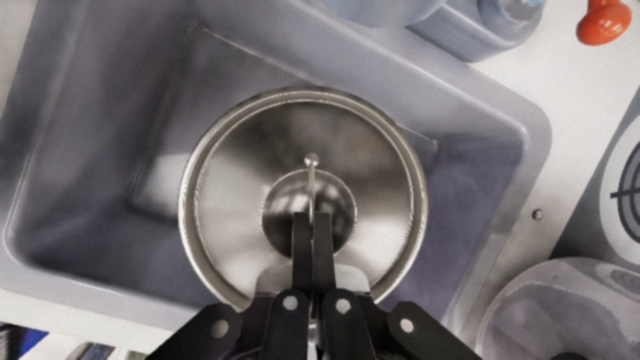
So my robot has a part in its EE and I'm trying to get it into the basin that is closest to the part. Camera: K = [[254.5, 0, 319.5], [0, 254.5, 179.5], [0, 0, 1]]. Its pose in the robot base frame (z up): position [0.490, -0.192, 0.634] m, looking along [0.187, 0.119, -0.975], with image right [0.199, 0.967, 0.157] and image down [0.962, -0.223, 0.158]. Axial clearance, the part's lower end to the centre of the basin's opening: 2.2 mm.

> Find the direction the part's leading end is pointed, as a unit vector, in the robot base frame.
[0.02, 0.05, -1.00]

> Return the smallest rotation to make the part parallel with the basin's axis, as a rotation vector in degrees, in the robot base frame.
[-3, 1, 0]

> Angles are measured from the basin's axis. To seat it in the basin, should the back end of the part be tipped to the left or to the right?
right

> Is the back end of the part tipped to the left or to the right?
left

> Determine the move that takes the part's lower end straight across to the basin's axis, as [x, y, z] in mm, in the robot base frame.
[-12.0, -0.3, 0.0]

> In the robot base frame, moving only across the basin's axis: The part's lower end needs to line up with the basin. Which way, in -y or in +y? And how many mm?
-y, 0.3 mm

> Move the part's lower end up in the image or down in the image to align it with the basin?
Up

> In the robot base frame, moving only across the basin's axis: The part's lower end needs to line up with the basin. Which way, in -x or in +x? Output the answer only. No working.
-x
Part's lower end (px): (308, 211)
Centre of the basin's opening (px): (302, 188)
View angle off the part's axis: 16 deg
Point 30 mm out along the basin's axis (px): (309, 202)
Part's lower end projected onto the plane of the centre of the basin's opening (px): (307, 210)
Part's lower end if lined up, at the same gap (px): (302, 189)
